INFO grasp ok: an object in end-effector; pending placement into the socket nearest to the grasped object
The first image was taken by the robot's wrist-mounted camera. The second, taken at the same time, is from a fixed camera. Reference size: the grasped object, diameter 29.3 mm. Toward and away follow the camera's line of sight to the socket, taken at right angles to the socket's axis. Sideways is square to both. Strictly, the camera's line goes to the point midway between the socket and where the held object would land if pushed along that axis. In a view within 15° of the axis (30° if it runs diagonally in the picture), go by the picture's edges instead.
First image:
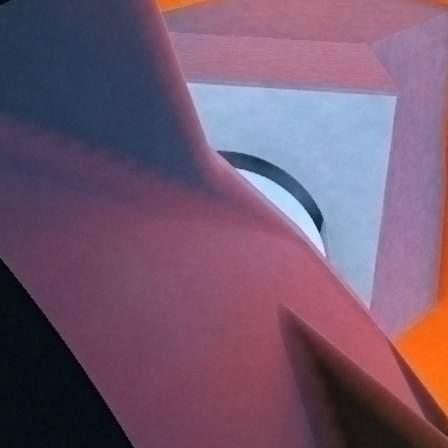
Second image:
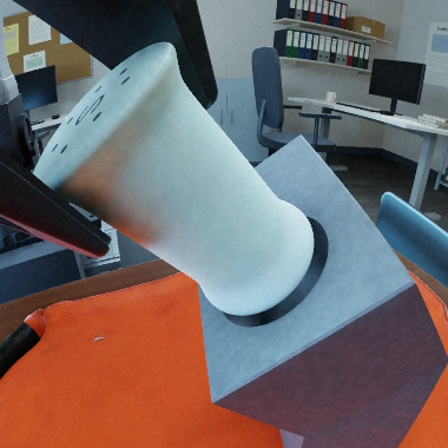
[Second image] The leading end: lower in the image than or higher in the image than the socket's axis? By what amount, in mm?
lower, 0.4 mm

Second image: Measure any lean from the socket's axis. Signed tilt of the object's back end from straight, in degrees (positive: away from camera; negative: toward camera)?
-12°

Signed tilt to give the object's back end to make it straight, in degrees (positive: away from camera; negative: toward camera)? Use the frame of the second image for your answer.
+12°
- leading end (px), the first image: (221, 270)
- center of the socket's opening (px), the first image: (220, 254)
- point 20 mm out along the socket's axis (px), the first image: (208, 324)
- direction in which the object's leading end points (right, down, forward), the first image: [0.12, -0.12, 0.98]
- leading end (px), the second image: (255, 256)
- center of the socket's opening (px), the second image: (268, 266)
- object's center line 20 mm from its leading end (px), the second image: (203, 209)
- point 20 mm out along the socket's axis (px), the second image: (212, 215)
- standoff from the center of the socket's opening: 4.5 mm
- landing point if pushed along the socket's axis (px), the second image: (267, 267)
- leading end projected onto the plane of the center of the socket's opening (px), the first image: (223, 256)

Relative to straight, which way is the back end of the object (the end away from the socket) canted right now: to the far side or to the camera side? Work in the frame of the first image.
Camera side

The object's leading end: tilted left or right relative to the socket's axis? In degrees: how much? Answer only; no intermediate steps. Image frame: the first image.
right, 5 deg

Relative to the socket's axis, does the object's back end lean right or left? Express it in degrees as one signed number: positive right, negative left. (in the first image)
-5
